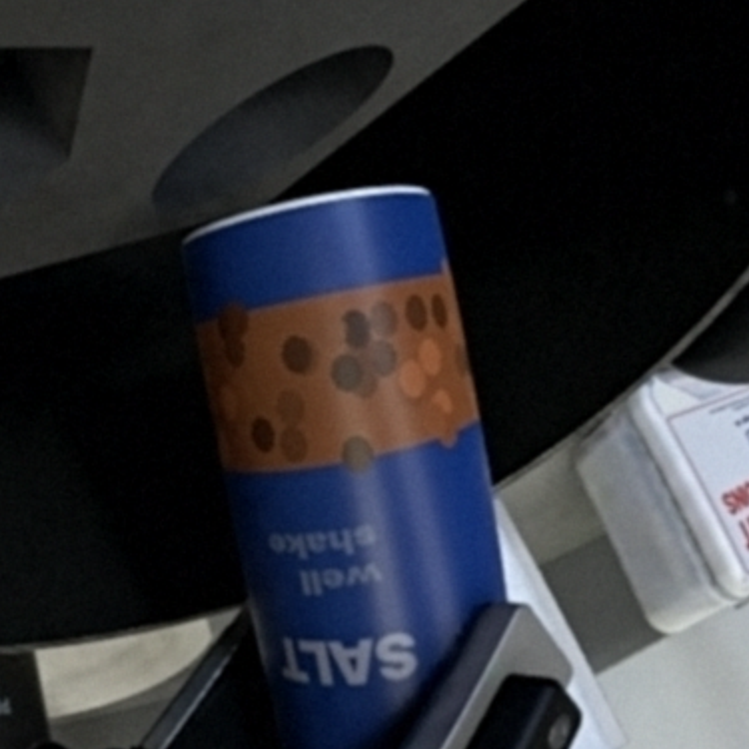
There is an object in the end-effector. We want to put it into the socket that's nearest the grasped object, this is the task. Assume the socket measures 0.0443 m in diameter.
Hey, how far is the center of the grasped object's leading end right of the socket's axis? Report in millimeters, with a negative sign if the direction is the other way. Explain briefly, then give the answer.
Leading end at (306,219), socket at (275,132)
Gap along the axis ≈ 14.7 mm
Pushed straight in, it lands at (255,139)
Its miss has a component of 20.2 px left
Scale that way ≈ 6.46 px/mm
Offset = 20.2 / 6.46 = 3.1 mm
Answer: -3.1
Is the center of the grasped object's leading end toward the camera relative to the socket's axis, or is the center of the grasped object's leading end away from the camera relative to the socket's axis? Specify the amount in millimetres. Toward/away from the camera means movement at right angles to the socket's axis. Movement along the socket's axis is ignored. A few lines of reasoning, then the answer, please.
Leading end at (306,219), socket at (275,132)
Gap along the axis ≈ 14.7 mm
Pushed straight in, it lands at (255,139)
Its miss has a component of 5.1 px toward the camera
Scale that way ≈ 1.7 px/mm
Offset = 5.1 / 1.7 = 3.0 mm
Answer: toward, 3.0 mm
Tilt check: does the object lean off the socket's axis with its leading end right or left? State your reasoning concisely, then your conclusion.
Leading end at (306,219)
50 mm back along its center line: (369,545)
If it were straight, that would be at (480,502)
The difference has a component of 116.5 px left
At about 6.71 px/mm, that's 116.5 / 6.71 = 17.4 mm
Its rear end leans asin(17.4 / 50) = 20° that way, so its leading end points right
Answer: right
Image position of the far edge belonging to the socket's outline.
(291,160)
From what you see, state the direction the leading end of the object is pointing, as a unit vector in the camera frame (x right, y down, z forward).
[-0.19, -0.97, 0.14]
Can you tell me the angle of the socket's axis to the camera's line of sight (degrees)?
75°
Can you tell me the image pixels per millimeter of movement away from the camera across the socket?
1.7
